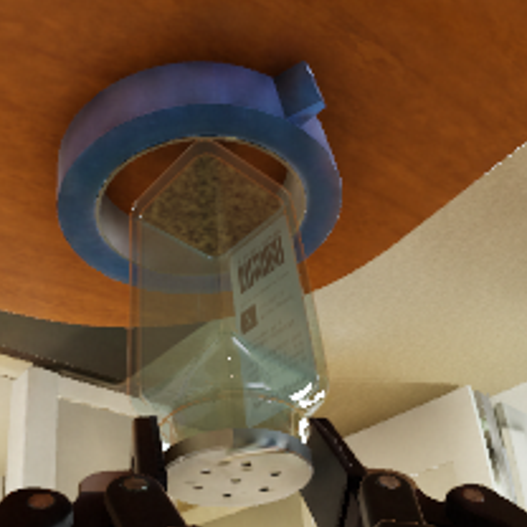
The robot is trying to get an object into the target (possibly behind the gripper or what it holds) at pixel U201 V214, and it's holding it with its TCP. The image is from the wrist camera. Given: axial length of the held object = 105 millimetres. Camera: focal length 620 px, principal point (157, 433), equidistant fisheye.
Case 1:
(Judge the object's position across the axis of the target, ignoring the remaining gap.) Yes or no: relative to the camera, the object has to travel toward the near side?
No

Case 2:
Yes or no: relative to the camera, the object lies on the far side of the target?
No

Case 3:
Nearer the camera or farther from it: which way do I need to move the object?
Farther from it.

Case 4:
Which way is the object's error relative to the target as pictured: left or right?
Right

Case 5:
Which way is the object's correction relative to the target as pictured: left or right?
Left

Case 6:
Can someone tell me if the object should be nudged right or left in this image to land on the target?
It should be nudged left.

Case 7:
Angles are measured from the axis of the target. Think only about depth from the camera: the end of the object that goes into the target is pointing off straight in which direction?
Away from the camera

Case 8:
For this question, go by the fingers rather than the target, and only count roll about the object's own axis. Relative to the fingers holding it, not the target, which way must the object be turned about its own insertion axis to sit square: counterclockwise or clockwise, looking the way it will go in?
Counterclockwise

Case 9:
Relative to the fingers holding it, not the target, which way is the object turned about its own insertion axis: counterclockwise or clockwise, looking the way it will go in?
Clockwise

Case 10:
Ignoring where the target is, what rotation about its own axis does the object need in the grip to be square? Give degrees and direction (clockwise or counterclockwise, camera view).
33° counterclockwise
